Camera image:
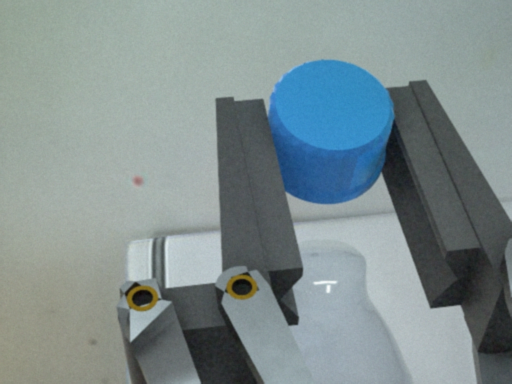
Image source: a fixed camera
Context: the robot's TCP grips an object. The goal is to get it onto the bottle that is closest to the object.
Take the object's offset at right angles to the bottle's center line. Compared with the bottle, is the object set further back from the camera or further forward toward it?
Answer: Further forward
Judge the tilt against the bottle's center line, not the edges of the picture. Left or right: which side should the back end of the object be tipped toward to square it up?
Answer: Left
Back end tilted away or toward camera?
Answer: toward
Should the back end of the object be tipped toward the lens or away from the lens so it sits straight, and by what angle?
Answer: Away from the lens, 26°
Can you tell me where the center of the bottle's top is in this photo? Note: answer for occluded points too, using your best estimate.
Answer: (322, 264)
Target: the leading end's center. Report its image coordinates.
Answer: (322, 152)
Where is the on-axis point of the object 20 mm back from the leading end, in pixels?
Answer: (332, 105)
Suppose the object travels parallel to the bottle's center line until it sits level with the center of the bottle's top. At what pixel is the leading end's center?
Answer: (323, 267)
